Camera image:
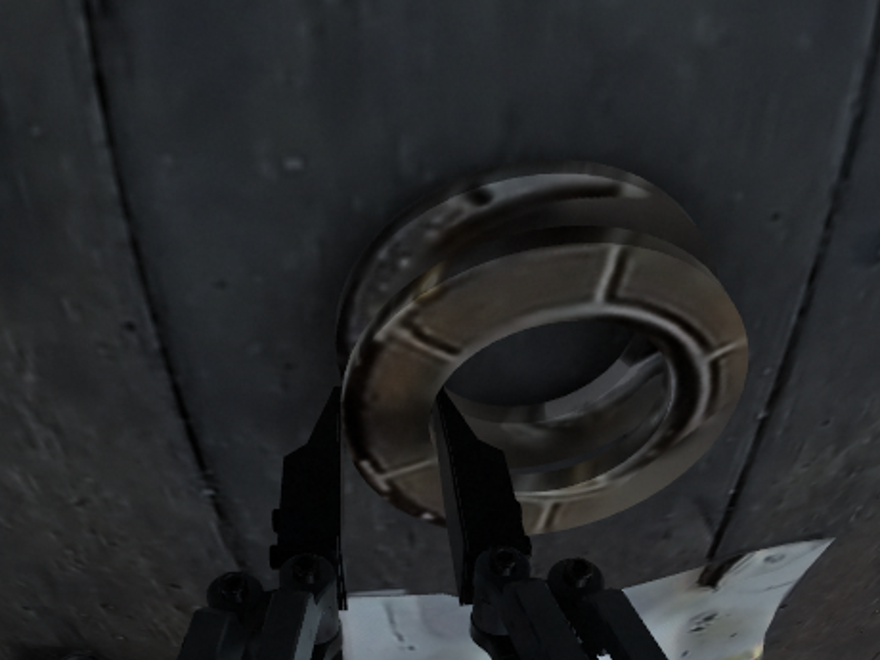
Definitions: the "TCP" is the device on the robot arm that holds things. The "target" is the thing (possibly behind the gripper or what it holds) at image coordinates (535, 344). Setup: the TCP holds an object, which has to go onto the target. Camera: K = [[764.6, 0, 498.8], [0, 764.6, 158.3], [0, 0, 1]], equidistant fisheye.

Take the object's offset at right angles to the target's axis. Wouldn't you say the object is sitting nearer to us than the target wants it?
No
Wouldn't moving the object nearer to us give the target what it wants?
Yes
